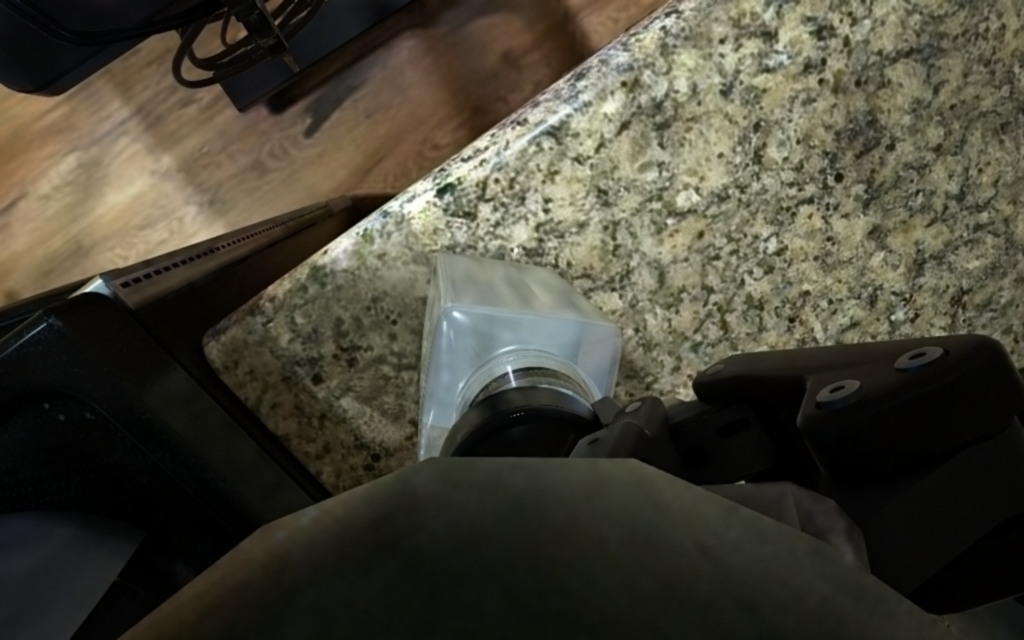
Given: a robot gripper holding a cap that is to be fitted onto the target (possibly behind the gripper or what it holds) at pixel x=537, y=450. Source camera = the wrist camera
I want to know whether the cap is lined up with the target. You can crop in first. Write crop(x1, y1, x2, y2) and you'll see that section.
crop(360, 240, 700, 580)
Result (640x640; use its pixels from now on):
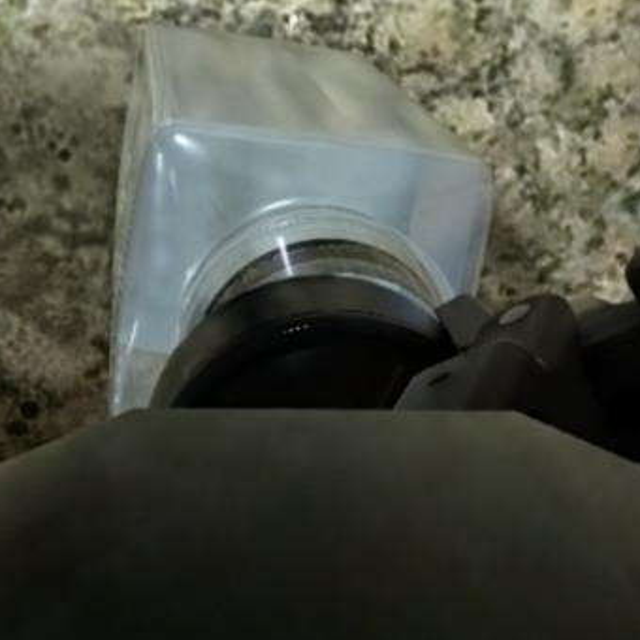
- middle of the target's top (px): (334, 396)
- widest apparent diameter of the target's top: 283 px
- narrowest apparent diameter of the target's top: 248 px
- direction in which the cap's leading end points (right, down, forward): [-0.11, -0.21, 0.97]
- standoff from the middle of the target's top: 10.7 mm
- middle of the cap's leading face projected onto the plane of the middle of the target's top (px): (303, 400)
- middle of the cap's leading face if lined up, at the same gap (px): (347, 429)
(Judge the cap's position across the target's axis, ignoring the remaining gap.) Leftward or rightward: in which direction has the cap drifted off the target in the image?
Leftward
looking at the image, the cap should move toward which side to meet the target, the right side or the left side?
the right side
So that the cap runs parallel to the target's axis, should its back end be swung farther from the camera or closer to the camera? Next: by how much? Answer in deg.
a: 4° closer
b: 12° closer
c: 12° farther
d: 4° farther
d
